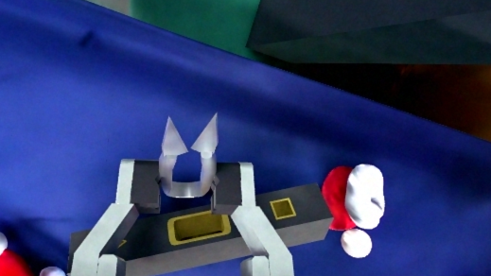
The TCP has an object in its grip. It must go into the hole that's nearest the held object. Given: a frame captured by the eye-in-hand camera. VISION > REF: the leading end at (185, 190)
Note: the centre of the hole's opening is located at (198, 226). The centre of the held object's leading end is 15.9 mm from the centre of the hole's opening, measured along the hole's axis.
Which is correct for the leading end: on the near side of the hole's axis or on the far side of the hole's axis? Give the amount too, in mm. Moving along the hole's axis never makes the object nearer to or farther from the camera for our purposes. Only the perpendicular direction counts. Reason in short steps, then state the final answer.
Leading end at (185, 190), hole at (198, 226)
Gap along the axis ≈ 15.9 mm
Pushed straight in, it lands at (189, 205)
Its miss has a component of 22.5 px to the far side
Scale that way ≈ 1.64 px/mm
Offset = 22.5 / 1.64 = 13.7 mm
Answer: far side, 13.7 mm
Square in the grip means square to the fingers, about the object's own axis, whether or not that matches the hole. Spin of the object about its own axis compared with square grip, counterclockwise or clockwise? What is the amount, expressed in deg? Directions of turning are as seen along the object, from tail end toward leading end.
counterclockwise, 2°
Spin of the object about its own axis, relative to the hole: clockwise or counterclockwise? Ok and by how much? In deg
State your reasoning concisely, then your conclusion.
Across its leading end, its midline runs from (175, 190) to (195, 190)
Matched to the hole, that would run from (175, 191) to (195, 188)
So it's rolled about 9° clockwise
Answer: clockwise, 9°
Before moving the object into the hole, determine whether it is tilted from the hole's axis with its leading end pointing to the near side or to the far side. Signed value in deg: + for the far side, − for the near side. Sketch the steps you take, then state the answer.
If it were straight, the object would be seen about 33° from end-on
It's seen about 10° from end-on
Its tail end leans 33 - 10 = 23° to the near side, so its leading end points to the far side
Answer: 23
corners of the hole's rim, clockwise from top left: (172, 220), (220, 210), (225, 231), (175, 242)
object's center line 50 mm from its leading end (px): (187, 166)
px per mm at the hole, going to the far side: 1.7
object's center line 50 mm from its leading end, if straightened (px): (168, 124)
